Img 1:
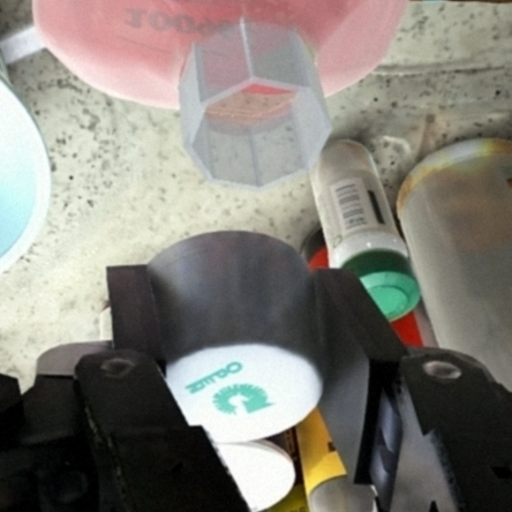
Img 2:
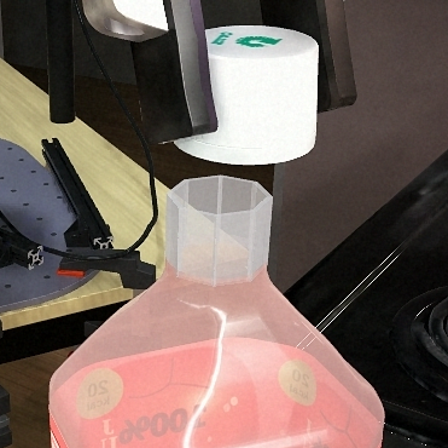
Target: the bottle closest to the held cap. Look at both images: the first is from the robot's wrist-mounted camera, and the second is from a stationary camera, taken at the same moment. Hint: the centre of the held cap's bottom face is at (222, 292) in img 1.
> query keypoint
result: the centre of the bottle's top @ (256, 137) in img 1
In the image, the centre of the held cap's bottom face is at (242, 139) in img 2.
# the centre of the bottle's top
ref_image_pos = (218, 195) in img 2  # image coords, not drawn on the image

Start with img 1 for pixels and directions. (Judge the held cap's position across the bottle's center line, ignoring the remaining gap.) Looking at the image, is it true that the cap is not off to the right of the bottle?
Yes
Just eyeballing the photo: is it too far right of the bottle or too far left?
It's too far left.
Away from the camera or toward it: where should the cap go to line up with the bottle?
Toward it
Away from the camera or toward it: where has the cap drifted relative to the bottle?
Away from it
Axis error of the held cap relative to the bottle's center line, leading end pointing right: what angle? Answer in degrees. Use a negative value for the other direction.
-1
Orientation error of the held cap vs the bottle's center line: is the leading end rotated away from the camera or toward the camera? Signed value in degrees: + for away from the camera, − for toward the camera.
-1
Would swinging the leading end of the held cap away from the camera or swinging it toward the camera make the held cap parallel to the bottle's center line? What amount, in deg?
Away, 1 degree
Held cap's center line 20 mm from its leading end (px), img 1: (233, 380)
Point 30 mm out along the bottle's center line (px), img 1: (276, 251)
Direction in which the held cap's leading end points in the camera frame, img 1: [0.01, -0.73, 0.68]
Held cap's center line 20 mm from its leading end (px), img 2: (249, 55)
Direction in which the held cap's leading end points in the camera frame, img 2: [0.04, 0.87, 0.49]
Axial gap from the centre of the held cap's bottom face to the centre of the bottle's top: 22 mm
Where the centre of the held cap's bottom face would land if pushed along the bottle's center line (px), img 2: (237, 225)
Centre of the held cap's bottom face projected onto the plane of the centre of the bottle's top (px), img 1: (212, 210)
